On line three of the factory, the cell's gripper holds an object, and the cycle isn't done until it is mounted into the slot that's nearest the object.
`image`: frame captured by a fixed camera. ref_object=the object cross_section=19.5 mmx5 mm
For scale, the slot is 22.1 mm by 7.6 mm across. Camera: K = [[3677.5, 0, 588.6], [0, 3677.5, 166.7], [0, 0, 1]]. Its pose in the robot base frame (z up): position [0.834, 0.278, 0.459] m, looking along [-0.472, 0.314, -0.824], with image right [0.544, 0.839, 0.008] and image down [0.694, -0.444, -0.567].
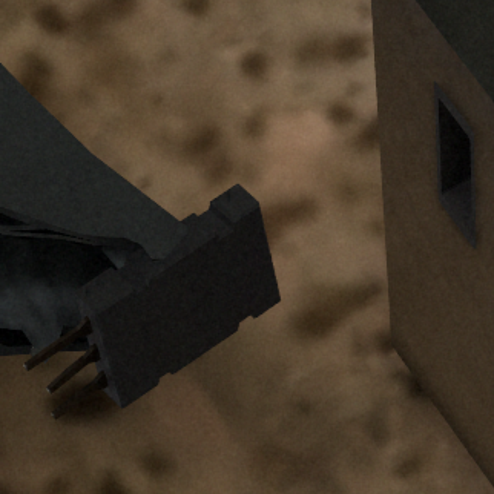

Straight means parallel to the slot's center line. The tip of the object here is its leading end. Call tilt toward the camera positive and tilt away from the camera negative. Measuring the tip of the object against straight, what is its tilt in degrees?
-4°

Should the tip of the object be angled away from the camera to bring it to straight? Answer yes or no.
no

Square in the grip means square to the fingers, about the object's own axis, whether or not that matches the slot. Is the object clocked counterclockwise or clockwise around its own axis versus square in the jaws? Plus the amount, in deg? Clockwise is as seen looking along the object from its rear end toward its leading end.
counterclockwise, 12°

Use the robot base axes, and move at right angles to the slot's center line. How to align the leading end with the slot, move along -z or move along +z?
+z

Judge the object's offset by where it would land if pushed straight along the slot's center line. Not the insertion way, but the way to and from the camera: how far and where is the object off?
8 mm too far from the camera

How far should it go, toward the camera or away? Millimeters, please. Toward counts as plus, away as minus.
+8 mm

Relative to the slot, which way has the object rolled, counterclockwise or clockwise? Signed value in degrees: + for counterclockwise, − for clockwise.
+9

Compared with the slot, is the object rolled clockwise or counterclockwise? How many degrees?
counterclockwise, 9°

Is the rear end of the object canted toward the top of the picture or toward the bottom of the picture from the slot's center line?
down

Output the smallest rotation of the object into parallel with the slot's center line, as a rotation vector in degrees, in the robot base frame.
[1, 0, -8]

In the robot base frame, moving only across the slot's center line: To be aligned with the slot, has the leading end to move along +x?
yes

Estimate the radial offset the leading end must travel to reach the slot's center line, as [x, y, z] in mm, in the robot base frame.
[6.8, 0.0, 5.6]
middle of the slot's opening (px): (455, 167)
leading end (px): (260, 242)
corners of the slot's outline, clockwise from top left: (438, 96), (470, 138), (472, 235), (441, 194)
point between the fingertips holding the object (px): (171, 335)
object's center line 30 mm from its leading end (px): (68, 371)
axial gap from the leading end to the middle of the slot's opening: 25 mm
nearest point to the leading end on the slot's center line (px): (284, 256)
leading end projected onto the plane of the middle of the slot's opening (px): (428, 155)
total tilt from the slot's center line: 8°
